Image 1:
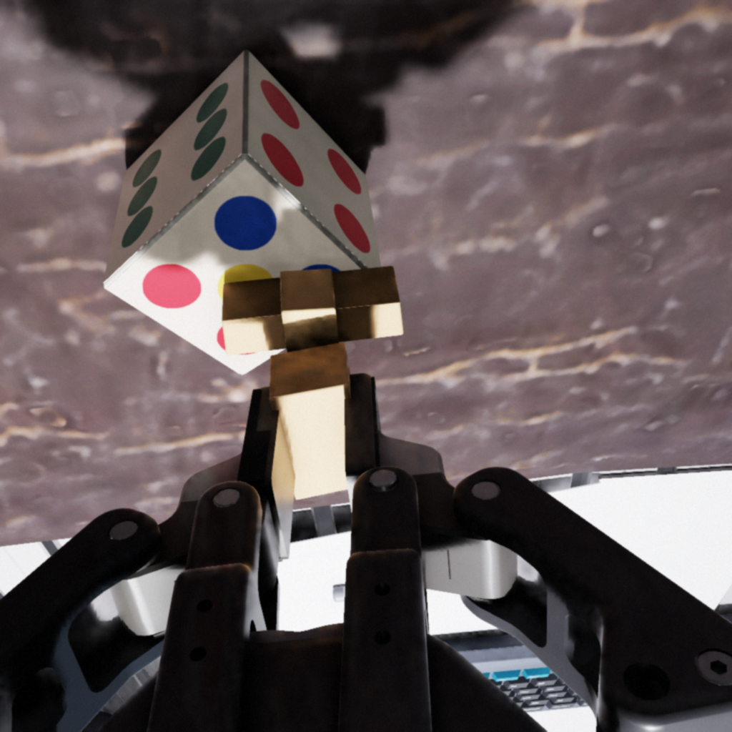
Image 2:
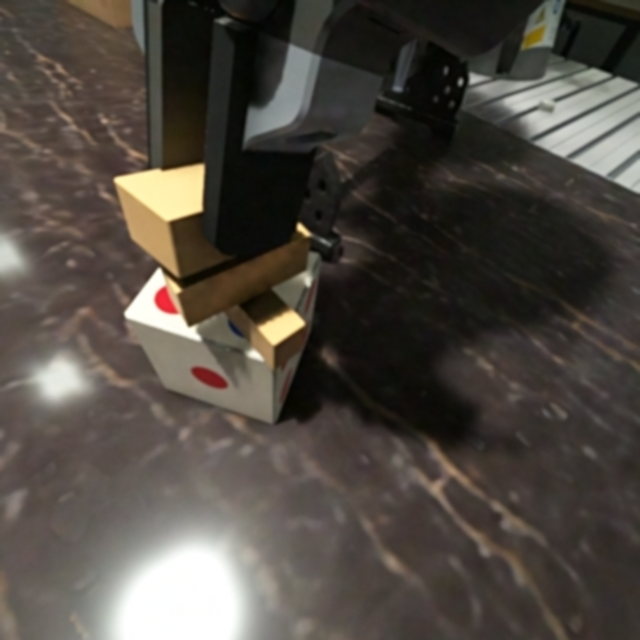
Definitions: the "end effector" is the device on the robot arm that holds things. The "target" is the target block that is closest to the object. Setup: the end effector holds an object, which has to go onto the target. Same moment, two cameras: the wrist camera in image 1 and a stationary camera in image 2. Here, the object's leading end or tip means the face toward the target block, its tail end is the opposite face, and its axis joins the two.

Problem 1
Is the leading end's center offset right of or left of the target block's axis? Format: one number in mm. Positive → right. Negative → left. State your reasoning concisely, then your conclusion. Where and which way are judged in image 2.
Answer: Leading end at (221, 235), target block at (239, 246)
Gap along the axis ≈ 5.8 mm
Pushed straight on, it lands at (223, 252)
Its miss has a component of 16.7 px left
Scale that way ≈ 3.82 px/mm
Offset = 16.7 / 3.82 = 4.4 mm
Final answer: -4.4
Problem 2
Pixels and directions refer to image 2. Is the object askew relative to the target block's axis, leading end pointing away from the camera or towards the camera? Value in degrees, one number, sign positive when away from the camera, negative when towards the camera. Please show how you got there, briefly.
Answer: Leading end at (221, 235)
10 mm back along its center line: (218, 199)
If it were straight, that would be at (215, 200)
The difference has a component of 1.3 px away from the camera
At about 2.55 px/mm, that's 1.3 / 2.55 = 0.5 mm
Its tail end leans asin(0.5 / 10) = 3° that way, so its leading end points towards the camera
Final answer: -3
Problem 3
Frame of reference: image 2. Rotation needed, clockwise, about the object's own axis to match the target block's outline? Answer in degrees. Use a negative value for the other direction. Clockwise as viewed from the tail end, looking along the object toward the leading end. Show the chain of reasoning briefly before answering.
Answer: Across its leading end, its midline runs from (149, 259) to (277, 215)
Matched to the target block, that would run from (147, 256) to (280, 217)
So it's rolled about 4° counterclockwise
Final answer: 4
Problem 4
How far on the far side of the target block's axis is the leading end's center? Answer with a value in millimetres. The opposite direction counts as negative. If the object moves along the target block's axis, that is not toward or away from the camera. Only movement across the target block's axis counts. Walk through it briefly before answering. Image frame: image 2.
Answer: Image 2: leading end at (221, 235), target block at (239, 246)
Image 1: leading end at (318, 402), target block at (316, 371)
Let g be the gap along the axis, d the offset away from image 2's camera, and s the offset to the right in image 2
s ≈ -4.4 mm
In image 2 it looks 3.0 mm out along the axis: 0.76 g + 0.65 d + 0.02 s = 3.0
In image 1 it looks 0.1 mm across the axis (right is positive): -0.92 d + 0.4 s = 0.1
Solving: g = 5.8 mm, d = -2.0 mm
Final answer: -2.0
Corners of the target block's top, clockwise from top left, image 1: (279, 312), (336, 306), (347, 423), (298, 427)
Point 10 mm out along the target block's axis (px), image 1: (318, 402)
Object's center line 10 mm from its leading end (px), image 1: (319, 431)
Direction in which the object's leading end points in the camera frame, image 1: [-0.08, -0.66, 0.74]
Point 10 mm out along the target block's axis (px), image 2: (236, 215)
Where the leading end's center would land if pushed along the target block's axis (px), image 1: (317, 384)
